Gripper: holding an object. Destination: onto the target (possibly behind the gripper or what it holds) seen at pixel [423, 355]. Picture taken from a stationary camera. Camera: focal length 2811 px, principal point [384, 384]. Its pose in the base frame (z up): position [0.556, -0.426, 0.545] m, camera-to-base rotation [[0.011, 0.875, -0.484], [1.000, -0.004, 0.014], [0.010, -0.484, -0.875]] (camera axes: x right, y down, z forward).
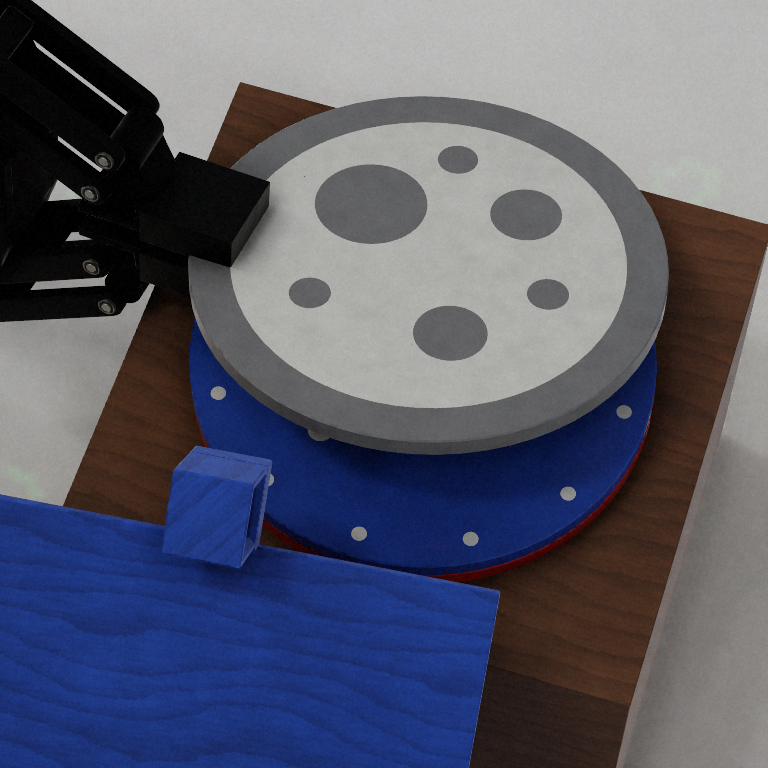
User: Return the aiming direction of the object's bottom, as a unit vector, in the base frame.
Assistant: [0.22, 0.00, -0.98]
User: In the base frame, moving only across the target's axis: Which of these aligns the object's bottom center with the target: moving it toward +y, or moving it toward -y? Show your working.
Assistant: Move to the right ≈ -0.2 mm, along [0.06, 1.00, 0.00]
Move away from the viewer ≈ -8.0 mm, along [-1.00, 0.06, 0.00]
y: -0.2 × 1.0 + -8.0 × 0.06 = -0.7 mm
Answer: -y
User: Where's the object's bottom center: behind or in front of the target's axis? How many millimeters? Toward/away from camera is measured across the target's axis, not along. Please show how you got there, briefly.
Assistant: Bottom at [428, 273], target at [423, 355]
Gap along the axis ≈ 18.0 mm
Pushed straight on, it lands at [425, 320]
Its miss has a component of 35.0 px away from the viewer
Scale that way ≈ 4.39 px/mm
Offset = 35.0 / 4.39 = 8.0 mm
Answer: 8.0 mm behind
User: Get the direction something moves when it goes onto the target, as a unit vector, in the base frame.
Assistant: [0.00, 0.00, -1.00]
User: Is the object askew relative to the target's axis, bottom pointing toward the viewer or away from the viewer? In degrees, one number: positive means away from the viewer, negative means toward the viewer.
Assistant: -13
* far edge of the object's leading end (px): [435, 110]
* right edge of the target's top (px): [658, 365]
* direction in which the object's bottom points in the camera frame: [-0.01, 0.66, 0.75]
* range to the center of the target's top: 55.3 cm
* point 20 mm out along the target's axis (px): [425, 303]
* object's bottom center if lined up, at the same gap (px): [425, 308]
